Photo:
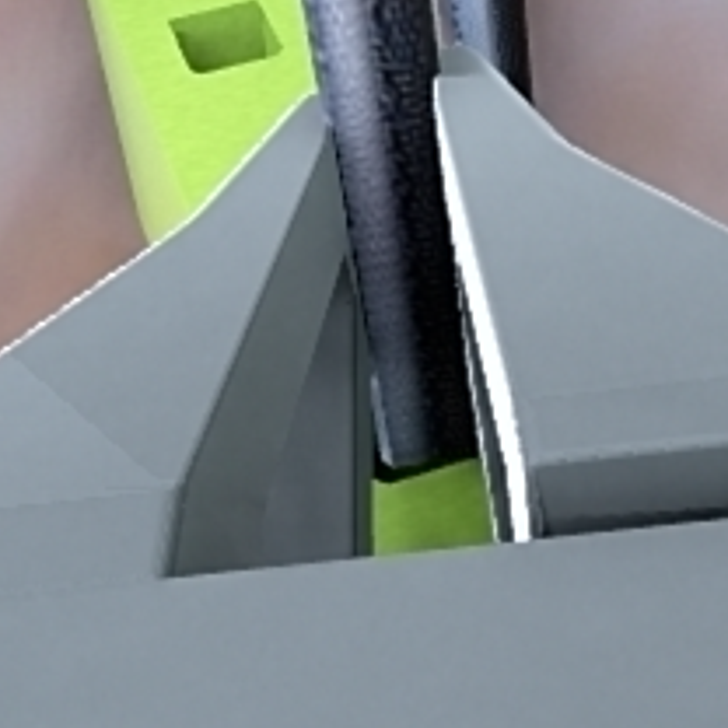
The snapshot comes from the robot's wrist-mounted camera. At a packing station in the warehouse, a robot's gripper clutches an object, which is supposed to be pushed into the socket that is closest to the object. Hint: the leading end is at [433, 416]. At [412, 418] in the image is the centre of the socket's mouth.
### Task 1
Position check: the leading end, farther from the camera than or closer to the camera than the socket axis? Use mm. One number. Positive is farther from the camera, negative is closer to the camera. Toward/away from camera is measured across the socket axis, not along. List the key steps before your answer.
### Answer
Leading end at [433, 416], socket at [412, 418]
Gap along the axis ≈ 1.2 mm
Pushed straight in, it lands at [434, 426]
Its miss has a component of 11.2 px closer to the camera
Scale that way ≈ 7.46 px/mm
Offset = 11.2 / 7.46 = 1.5 mm
=> -1.5

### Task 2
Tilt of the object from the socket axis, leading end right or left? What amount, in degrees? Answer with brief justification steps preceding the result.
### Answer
Leading end at [433, 416]
30 mm back along its center line: [392, 141]
If it were straight, that would be at [395, 135]
The difference has a component of 3.9 px left
At about 12.64 px/mm, that's 3.9 / 12.64 = 0.3 mm
Its rear end leans asin(0.3 / 30) = 1° that way, so its leading end points right
=> right, 1°

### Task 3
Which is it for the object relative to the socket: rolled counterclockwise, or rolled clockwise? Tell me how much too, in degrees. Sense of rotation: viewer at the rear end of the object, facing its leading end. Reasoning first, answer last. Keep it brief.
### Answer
Across its leading end, its midline runs from [381, 422] to [484, 411]
Matched to the socket, that would run from [383, 432] to [481, 401]
So it's rolled about 16° clockwise
=> clockwise, 16°
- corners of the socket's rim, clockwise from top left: [330, 387], [447, 353], [499, 451], [375, 488]
